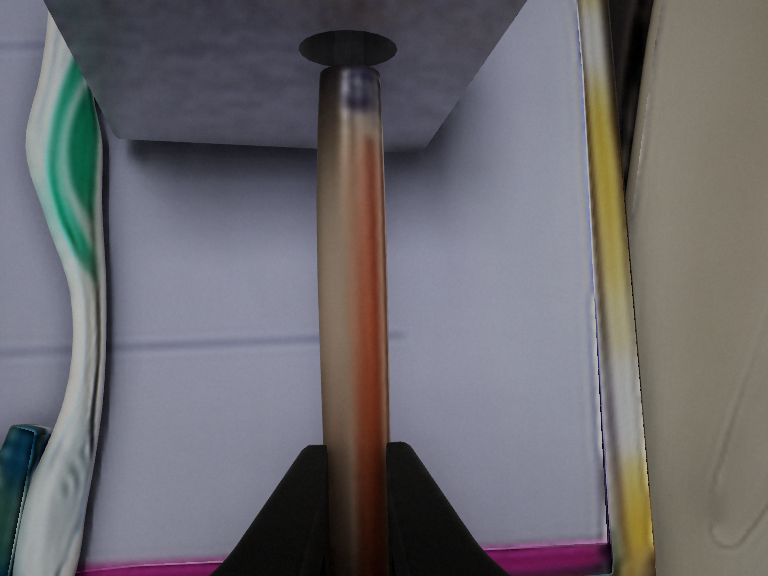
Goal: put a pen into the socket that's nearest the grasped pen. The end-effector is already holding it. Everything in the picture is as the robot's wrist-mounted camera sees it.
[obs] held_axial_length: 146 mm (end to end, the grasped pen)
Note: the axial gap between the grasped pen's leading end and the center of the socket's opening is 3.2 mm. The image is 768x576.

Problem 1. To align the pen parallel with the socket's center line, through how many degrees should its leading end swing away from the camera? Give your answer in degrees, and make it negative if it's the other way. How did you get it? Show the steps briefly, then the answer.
If it were straight, the pen would be seen about 68° from end-on
It's seen about 67° from end-on
Its back end leans 68 - 67 = 1° toward the camera, so its leading end points away from the camera
Answer: -1

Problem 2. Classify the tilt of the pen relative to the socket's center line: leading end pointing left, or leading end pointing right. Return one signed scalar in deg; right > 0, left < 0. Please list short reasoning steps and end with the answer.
Leading end at (349, 74)
50 mm back along its center line: (356, 402)
If it were straight, that would be at (347, 402)
The difference has a component of 8.6 px right
At about 6.88 px/mm, that's 8.6 / 6.88 = 1.2 mm
Its back end leans asin(1.2 / 50) = 1° that way, so its leading end points left
Answer: -1

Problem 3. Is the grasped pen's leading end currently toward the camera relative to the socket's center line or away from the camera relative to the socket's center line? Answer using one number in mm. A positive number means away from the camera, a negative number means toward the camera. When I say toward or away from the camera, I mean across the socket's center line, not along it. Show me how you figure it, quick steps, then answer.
Leading end at (349, 74), socket at (347, 49)
Gap along the axis ≈ 3.2 mm
Pushed straight in, it lands at (349, 55)
Its miss has a component of 5.1 px away from the camera
Scale that way ≈ 2.75 px/mm
Offset = 5.1 / 2.75 = 1.9 mm
Answer: 1.9
